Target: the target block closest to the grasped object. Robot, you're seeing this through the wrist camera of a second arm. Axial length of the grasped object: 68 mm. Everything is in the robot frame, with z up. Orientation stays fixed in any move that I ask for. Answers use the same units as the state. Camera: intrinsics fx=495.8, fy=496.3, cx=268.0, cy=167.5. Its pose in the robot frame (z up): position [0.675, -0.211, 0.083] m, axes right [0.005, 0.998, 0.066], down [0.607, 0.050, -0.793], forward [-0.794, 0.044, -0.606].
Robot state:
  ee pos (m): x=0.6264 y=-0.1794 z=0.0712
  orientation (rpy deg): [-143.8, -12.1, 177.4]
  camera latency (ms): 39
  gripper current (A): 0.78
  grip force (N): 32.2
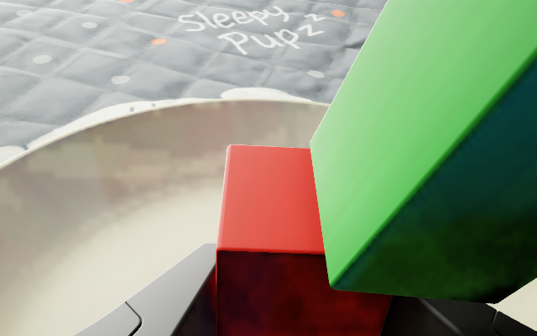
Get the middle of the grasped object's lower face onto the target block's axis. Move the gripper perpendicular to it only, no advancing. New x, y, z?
x=0.6132 y=-0.1928 z=0.0712
